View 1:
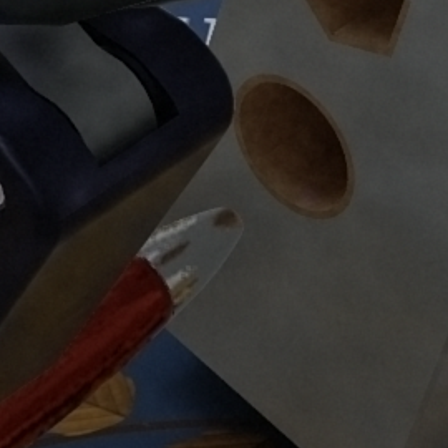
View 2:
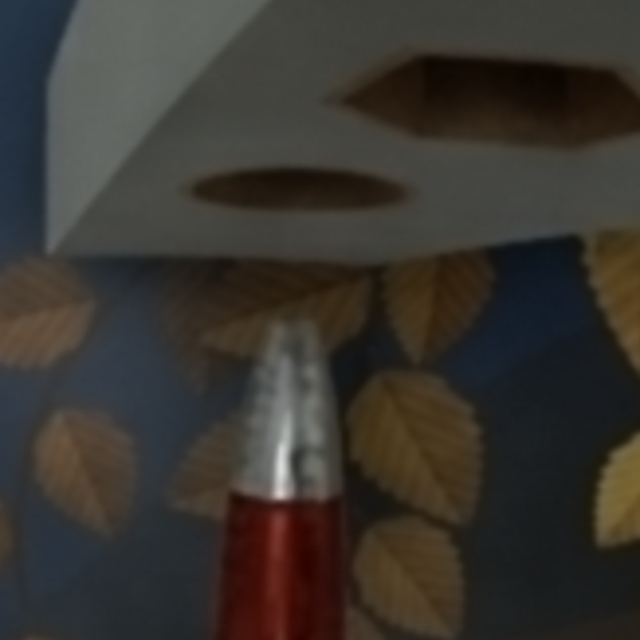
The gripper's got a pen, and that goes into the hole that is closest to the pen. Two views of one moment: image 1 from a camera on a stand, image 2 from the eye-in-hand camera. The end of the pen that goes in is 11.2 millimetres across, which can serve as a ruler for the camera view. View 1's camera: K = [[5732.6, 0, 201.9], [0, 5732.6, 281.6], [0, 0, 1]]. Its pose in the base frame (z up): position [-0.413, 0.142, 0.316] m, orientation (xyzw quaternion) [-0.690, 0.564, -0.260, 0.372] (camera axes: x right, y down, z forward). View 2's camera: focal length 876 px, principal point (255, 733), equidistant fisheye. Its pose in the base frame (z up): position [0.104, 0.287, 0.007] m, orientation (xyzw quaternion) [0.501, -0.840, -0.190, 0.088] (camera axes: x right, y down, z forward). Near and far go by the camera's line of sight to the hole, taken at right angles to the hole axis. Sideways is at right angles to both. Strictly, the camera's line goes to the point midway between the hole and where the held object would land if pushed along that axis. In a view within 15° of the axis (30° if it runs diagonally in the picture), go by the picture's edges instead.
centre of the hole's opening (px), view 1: (293, 146)
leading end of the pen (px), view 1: (233, 219)
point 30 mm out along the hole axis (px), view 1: (116, 266)
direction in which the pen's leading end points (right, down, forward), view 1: [0.69, -0.52, 0.50]
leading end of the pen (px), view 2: (293, 319)
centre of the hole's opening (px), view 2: (298, 191)
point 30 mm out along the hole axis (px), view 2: (294, 552)
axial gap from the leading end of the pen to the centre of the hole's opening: 10.4 mm
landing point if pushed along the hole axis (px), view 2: (294, 202)
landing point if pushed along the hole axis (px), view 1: (293, 178)
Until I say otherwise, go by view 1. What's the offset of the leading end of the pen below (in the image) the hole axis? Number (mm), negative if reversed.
3.0
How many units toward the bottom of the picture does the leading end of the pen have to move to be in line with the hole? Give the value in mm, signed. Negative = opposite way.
-3.0
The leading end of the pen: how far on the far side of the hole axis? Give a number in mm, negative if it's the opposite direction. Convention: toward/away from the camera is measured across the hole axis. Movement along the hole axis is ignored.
3.5
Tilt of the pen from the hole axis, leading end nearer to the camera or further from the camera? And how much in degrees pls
4 degrees nearer
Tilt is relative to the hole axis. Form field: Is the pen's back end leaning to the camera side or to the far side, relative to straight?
The back end leans 4° to the far side.
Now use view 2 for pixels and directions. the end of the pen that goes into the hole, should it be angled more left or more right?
left
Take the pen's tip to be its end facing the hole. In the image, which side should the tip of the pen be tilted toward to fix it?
Left
